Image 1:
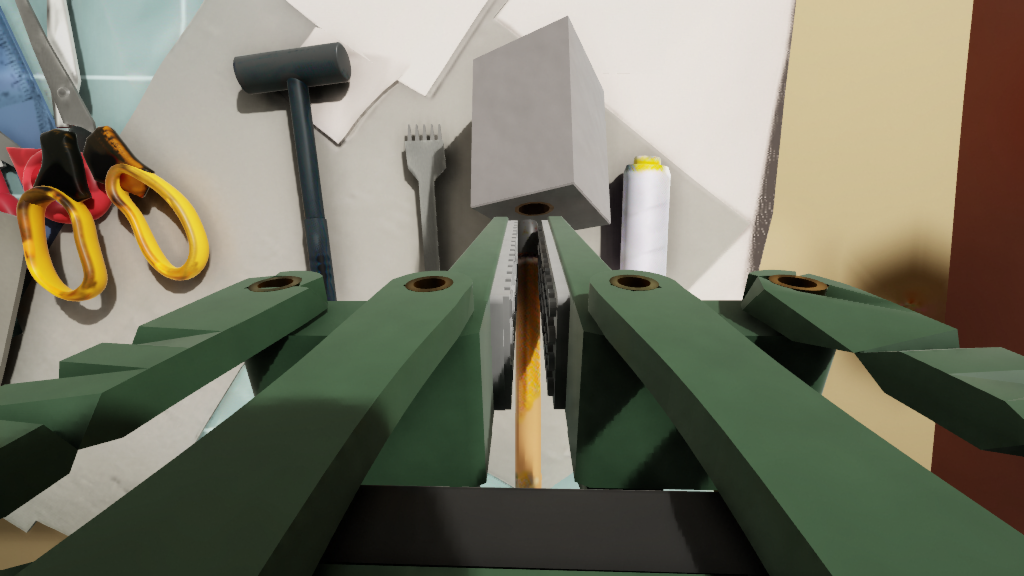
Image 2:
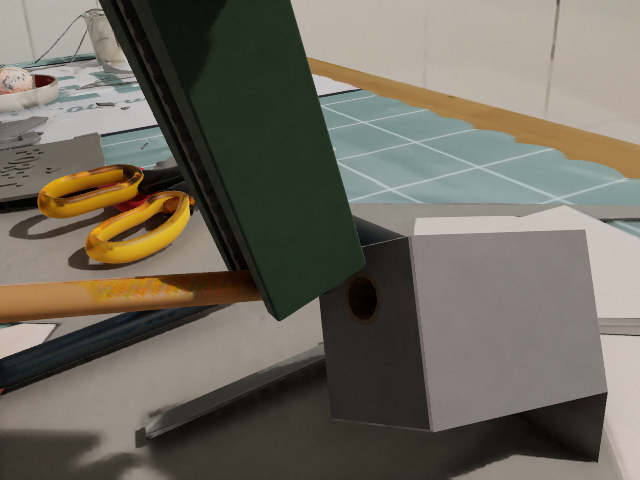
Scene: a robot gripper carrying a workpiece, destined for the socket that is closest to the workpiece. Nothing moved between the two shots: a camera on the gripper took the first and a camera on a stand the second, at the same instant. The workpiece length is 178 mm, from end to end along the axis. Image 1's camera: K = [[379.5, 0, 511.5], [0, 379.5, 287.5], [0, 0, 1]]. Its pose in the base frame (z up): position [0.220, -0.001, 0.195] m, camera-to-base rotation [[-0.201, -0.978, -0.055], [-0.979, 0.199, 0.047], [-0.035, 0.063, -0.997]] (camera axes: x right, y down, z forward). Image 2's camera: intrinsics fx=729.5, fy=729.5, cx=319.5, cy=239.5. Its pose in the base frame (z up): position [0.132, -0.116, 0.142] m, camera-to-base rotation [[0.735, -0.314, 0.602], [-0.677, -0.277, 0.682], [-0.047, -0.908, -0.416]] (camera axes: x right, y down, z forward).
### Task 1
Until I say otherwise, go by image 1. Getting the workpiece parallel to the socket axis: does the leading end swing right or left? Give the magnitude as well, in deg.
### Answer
left, 1 degree

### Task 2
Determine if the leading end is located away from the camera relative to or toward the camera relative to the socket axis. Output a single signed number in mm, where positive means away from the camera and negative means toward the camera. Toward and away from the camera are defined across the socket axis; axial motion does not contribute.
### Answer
-4.4

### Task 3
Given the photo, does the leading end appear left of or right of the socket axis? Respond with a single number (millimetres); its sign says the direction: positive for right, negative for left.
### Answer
-2.4

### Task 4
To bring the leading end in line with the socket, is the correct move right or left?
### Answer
right
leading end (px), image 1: (527, 222)
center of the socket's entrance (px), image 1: (534, 209)
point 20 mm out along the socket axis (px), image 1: (535, 263)
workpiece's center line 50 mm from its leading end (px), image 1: (527, 371)
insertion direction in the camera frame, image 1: [0.00, -0.98, 0.18]
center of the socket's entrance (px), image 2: (362, 298)
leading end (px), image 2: (337, 279)
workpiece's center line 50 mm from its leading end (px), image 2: (125, 292)
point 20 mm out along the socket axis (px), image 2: (289, 305)
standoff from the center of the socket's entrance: 6.5 mm
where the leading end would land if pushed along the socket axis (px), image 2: (359, 277)
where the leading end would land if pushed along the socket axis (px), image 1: (527, 204)
